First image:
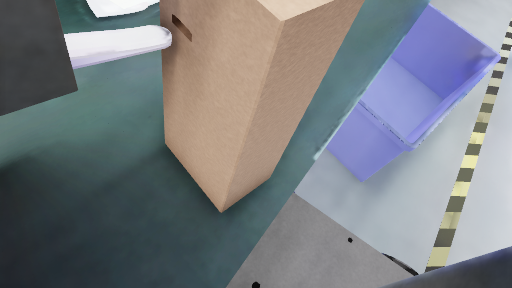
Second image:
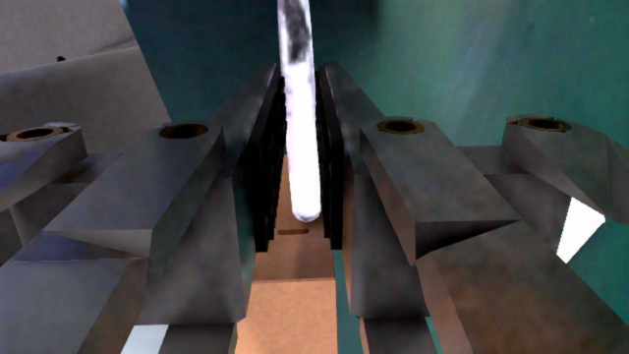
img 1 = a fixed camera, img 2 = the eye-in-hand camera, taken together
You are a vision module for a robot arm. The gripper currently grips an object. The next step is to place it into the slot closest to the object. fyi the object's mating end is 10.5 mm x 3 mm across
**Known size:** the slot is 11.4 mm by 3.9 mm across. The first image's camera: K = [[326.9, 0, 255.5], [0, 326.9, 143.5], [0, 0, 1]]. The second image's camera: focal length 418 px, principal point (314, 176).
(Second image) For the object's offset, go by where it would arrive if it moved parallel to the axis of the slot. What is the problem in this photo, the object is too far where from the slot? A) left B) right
B
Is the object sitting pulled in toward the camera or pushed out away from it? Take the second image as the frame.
Pushed out away from the camera, 5.7 mm.
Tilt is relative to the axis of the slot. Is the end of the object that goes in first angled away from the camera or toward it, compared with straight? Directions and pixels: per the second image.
away
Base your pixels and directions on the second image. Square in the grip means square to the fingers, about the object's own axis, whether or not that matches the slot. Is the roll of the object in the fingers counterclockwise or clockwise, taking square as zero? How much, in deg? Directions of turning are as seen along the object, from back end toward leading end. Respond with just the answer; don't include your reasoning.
Counterclockwise, 2 degrees
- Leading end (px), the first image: (168, 33)
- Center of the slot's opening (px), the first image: (181, 27)
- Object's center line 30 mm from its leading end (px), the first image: (80, 48)
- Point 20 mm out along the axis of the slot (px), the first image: (125, 46)
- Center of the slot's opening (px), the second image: (293, 232)
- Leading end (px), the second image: (307, 219)
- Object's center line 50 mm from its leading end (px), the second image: (298, 92)
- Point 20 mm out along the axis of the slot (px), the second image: (289, 180)
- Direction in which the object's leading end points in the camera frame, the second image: [0.04, 0.84, 0.54]
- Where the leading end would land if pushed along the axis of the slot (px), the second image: (307, 223)
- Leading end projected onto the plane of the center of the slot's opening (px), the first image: (172, 32)
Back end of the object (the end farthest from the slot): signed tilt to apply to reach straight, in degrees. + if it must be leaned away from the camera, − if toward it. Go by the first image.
8°
